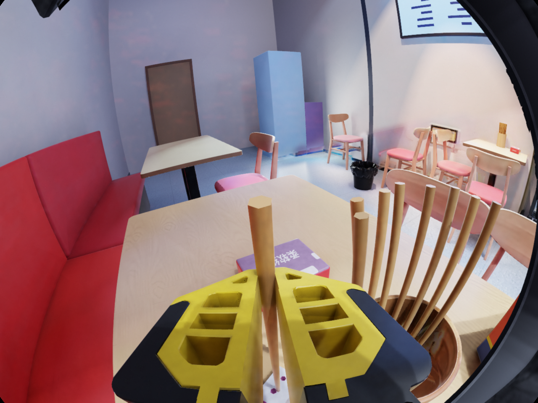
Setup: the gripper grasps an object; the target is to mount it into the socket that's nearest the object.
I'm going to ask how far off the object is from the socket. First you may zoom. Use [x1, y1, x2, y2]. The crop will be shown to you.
[220, 303, 320, 403]
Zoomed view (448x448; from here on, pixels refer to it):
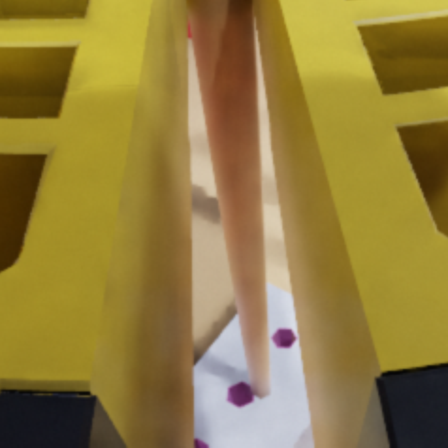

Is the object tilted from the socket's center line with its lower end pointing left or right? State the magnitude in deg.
Left, 1 degree

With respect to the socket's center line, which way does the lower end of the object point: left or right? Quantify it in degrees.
Left, 1 degree

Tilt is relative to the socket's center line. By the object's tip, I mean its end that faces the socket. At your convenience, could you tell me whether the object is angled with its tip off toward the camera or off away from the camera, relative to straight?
Away

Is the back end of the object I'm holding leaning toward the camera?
Yes.
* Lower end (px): (261, 390)
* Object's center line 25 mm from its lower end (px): (258, 366)
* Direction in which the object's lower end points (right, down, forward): [0.05, 0.86, 0.50]
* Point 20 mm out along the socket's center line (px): (234, 370)
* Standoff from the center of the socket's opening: 0.8 mm
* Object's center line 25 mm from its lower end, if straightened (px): (255, 358)
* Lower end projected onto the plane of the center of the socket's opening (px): (261, 390)
